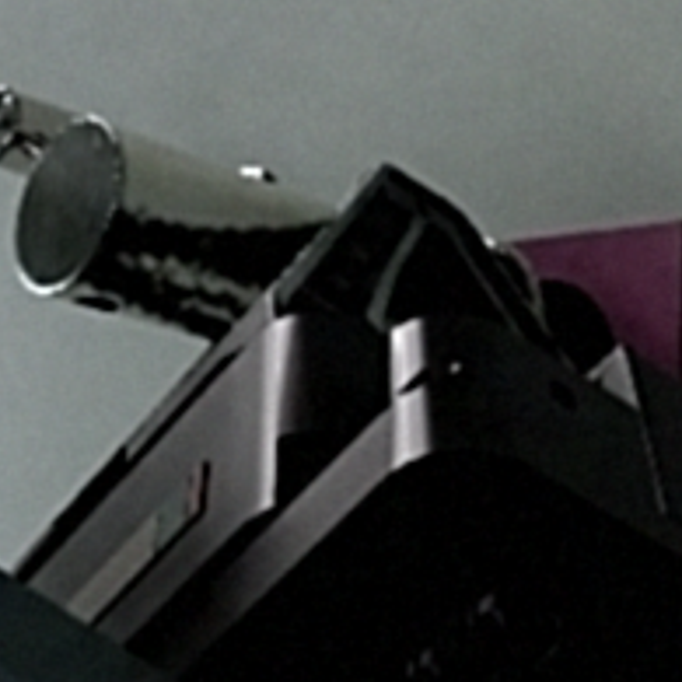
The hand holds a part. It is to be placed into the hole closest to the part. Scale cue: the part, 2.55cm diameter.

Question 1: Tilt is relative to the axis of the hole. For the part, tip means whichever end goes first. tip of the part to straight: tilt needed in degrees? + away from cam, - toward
+5°

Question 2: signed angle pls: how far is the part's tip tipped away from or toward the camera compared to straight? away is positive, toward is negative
-5°

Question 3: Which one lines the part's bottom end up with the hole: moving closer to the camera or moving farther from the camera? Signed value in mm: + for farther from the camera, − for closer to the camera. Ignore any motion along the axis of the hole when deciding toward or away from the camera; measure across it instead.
-0.4

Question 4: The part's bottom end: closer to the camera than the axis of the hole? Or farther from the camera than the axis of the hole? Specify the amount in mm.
farther, 0.4 mm

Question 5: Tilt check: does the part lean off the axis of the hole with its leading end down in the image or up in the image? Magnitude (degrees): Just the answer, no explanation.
down, 1 deg

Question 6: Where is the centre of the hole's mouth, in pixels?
[535, 374]

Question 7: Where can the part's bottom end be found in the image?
[473, 335]

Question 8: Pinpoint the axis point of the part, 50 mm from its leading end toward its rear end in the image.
[171, 238]

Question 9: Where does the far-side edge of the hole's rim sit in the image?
[465, 353]

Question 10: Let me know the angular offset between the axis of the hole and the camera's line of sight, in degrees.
39 deg

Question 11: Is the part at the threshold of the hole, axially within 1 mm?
no

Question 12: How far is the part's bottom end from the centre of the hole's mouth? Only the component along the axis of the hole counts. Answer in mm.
14.2 mm

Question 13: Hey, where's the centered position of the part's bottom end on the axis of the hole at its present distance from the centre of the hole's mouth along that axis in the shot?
[470, 355]

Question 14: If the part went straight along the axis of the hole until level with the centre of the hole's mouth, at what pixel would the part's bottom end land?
[538, 354]
